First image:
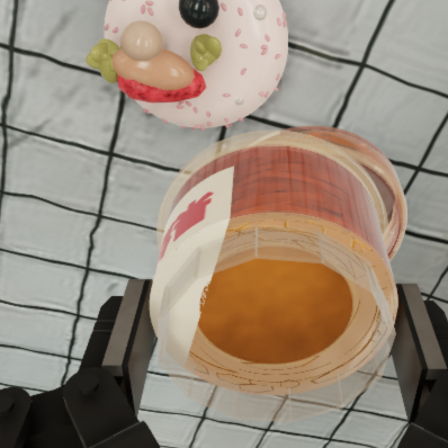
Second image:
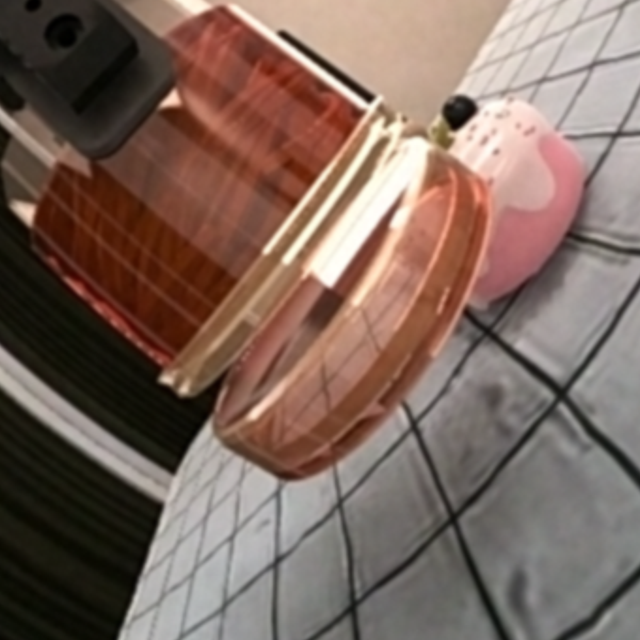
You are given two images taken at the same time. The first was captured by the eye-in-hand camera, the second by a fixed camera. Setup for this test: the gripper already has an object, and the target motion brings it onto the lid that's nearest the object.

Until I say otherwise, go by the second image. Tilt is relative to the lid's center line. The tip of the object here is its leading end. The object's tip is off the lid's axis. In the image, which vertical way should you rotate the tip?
Up
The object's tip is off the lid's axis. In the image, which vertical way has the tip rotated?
Down
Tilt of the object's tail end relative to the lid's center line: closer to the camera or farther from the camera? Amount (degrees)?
0.7° farther
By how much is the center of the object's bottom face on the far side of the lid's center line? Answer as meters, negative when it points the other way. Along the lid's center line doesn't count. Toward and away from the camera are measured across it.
0.0156
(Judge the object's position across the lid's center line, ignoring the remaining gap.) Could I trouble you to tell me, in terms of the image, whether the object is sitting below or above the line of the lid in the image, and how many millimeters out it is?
Above, 2.1 mm
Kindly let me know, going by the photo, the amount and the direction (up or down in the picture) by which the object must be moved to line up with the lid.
Down, 2.1 mm
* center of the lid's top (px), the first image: (311,230)
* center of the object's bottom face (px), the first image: (272,229)
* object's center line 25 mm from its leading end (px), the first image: (273,272)
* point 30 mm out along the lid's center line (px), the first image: (318,284)
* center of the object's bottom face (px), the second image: (291,256)
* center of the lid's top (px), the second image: (310,280)
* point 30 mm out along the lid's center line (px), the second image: (190,195)
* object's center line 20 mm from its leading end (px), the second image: (224,203)
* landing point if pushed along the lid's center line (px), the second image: (306,266)
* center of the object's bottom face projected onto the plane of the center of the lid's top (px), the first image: (272,222)
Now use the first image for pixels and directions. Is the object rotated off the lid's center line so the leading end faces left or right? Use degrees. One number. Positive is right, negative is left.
0.1
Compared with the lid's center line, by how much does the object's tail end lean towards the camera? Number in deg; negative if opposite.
2.7
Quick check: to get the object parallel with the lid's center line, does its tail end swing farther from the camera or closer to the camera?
farther
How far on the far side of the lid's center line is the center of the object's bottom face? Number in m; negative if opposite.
-0.0055
